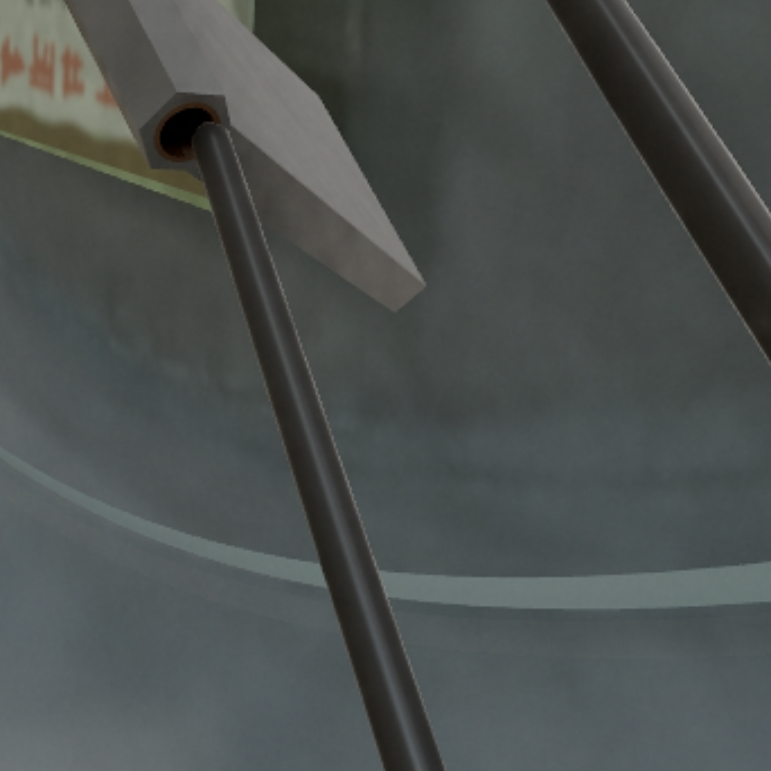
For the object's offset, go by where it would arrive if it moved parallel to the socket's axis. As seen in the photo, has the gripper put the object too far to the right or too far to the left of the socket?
It has put it too far to the right.

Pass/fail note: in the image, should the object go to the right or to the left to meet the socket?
To the left

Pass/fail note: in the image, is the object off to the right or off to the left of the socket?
Off to the right

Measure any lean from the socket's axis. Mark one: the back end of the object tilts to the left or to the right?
left

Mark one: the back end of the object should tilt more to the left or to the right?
right
